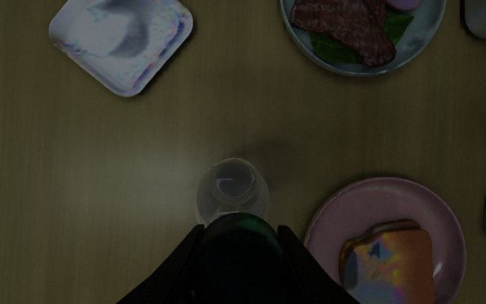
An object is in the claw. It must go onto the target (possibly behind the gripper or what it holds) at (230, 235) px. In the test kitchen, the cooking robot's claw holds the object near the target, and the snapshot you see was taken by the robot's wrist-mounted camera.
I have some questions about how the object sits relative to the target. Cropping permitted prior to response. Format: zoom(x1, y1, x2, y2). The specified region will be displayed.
zoom(180, 134, 350, 304)
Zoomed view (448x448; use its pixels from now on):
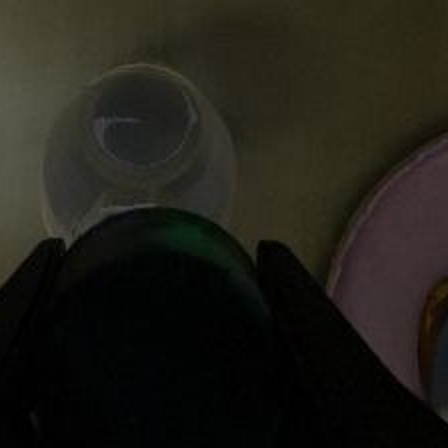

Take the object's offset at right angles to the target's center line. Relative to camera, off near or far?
Near

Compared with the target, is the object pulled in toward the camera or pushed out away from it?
Pulled in

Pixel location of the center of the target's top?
(132, 266)

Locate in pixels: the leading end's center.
(156, 319)

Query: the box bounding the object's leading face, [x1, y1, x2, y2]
[42, 207, 268, 431]

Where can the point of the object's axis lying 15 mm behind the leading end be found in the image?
(156, 373)

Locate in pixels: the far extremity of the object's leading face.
(154, 432)

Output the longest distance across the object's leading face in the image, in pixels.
228 px

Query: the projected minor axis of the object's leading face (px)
223 px

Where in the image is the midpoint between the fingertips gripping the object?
(157, 277)

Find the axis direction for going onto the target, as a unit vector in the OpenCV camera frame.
[-0.03, -0.02, 1.00]

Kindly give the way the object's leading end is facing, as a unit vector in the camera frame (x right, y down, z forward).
[-0.02, -0.01, 1.00]

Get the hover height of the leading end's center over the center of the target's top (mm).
32 mm

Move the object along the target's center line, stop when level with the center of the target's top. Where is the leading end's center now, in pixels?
(153, 246)
